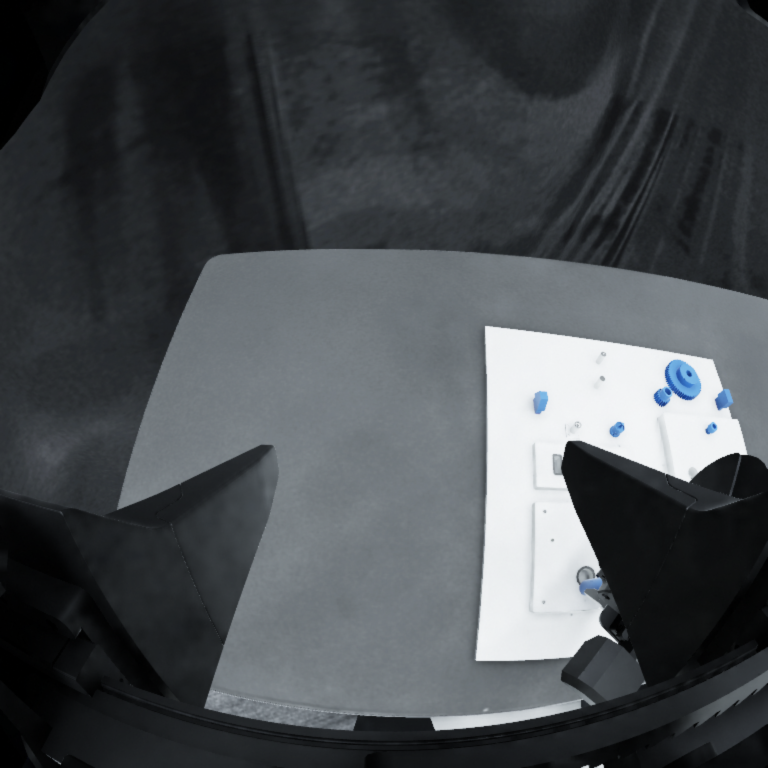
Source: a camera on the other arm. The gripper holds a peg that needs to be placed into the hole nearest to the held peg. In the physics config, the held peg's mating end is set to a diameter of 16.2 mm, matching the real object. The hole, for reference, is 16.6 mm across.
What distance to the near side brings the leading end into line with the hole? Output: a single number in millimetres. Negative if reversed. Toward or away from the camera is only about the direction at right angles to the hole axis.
-2
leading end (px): (586, 587)
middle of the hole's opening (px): (586, 576)
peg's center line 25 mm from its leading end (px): (598, 586)
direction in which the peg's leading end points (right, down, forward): [0.03, 0.52, 0.85]
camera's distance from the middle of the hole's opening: 41.1 cm
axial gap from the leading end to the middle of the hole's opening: 2 mm
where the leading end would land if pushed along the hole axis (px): (585, 588)
